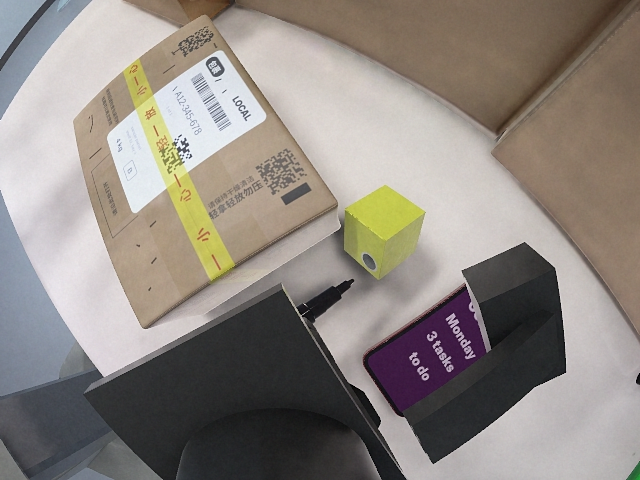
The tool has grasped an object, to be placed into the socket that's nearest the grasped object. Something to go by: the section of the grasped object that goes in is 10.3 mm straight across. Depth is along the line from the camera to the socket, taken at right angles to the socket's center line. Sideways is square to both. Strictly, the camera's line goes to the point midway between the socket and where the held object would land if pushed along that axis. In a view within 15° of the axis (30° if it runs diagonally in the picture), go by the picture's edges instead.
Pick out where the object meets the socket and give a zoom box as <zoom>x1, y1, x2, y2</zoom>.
<zoom>290, 220, 390, 320</zoom>
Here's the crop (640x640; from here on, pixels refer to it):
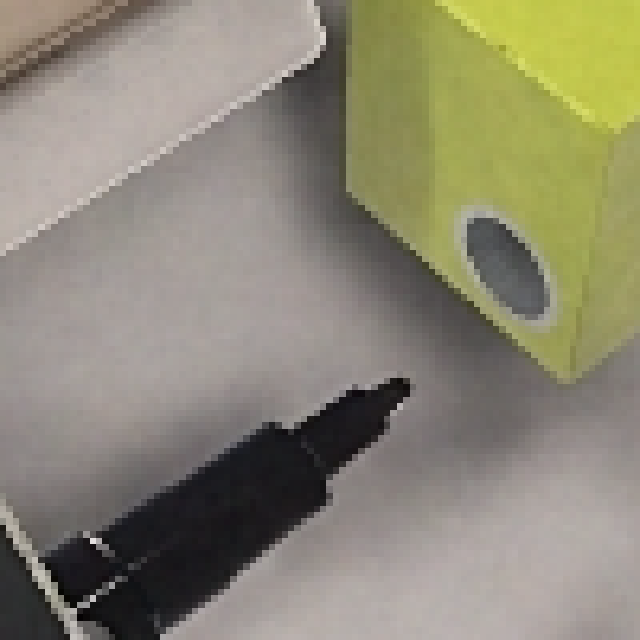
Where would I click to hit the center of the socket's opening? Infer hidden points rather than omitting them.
[505, 267]
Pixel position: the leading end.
[411, 379]
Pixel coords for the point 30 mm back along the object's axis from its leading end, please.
[174, 552]
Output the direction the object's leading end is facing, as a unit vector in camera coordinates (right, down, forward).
[0.78, -0.50, 0.38]
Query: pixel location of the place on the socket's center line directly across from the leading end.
[383, 355]
